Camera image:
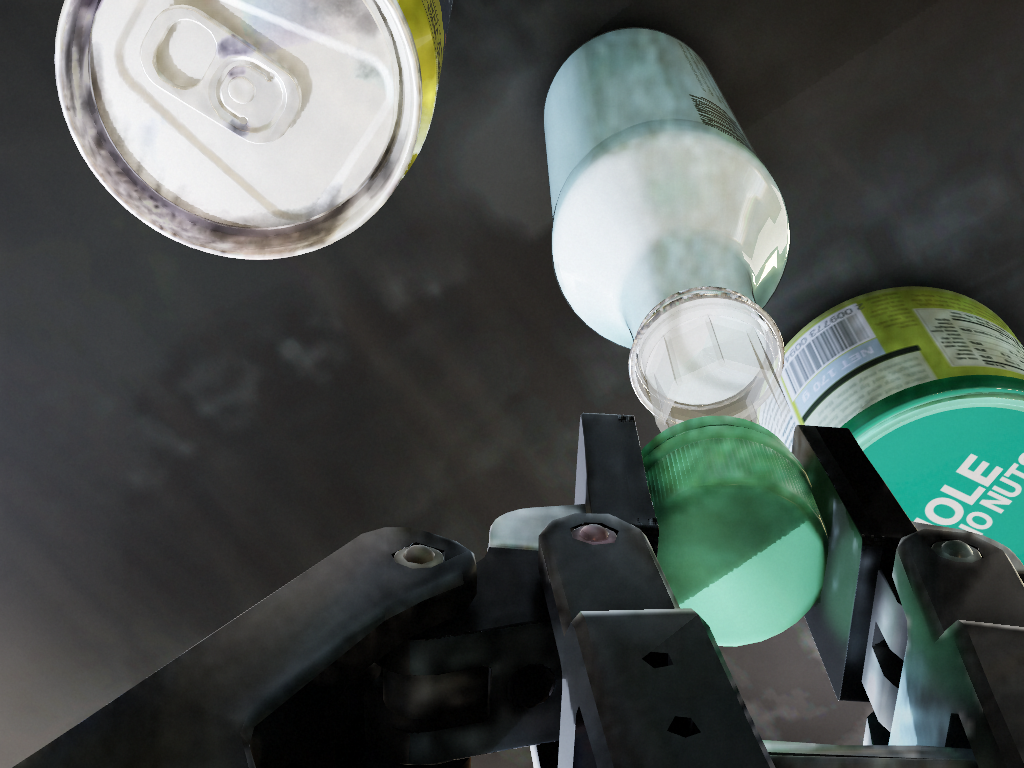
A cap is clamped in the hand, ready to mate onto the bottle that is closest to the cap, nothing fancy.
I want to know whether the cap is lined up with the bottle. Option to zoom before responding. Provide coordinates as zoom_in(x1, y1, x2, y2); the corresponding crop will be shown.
zoom_in(550, 350, 960, 760)
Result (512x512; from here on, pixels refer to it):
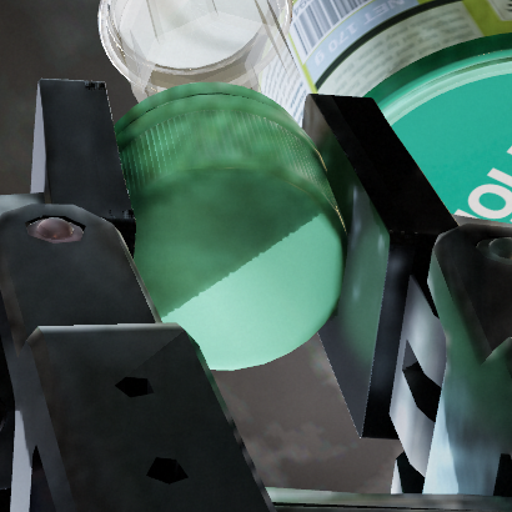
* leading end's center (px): (202, 181)
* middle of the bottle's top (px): (216, 84)
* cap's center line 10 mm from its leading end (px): (215, 227)
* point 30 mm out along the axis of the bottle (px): (261, 229)
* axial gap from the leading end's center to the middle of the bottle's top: 22 mm
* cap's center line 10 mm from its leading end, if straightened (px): (217, 235)
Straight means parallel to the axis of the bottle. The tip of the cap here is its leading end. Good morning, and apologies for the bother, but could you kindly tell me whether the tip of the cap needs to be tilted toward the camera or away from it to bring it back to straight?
Toward
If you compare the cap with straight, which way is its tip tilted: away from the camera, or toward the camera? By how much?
Away from the camera, 7 degrees
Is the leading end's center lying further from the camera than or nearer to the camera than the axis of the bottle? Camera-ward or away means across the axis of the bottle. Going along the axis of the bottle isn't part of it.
nearer
